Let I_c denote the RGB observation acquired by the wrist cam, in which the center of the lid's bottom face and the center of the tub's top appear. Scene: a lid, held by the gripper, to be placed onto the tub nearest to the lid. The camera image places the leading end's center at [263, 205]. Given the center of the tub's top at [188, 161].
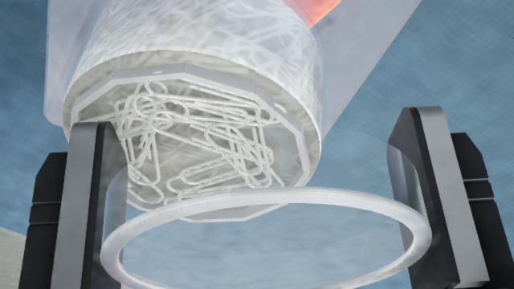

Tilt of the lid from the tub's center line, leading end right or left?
Left
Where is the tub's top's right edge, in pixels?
[308, 178]
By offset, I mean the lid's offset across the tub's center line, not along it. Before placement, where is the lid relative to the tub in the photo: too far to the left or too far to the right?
It's too far to the right.
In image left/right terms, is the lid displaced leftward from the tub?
No
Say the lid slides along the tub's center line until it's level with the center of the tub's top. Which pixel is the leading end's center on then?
[267, 153]
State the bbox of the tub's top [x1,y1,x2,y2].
[68, 73, 308, 222]
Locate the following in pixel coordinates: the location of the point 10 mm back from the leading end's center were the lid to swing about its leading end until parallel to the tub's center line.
[258, 249]
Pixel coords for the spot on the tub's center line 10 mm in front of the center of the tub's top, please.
[181, 198]
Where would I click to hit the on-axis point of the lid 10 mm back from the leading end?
[266, 253]
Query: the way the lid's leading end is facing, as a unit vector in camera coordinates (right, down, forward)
[-0.06, -0.86, 0.50]
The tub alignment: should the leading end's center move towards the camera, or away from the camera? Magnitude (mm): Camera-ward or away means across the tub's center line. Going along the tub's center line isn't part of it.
Away, 7.0 mm
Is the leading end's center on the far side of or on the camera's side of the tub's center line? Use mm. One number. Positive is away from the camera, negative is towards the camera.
-7.0
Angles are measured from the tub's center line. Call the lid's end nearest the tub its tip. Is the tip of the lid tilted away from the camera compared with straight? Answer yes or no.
no
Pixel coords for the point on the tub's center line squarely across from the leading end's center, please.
[178, 211]
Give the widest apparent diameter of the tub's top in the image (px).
244 px
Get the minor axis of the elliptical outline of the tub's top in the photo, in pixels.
143 px
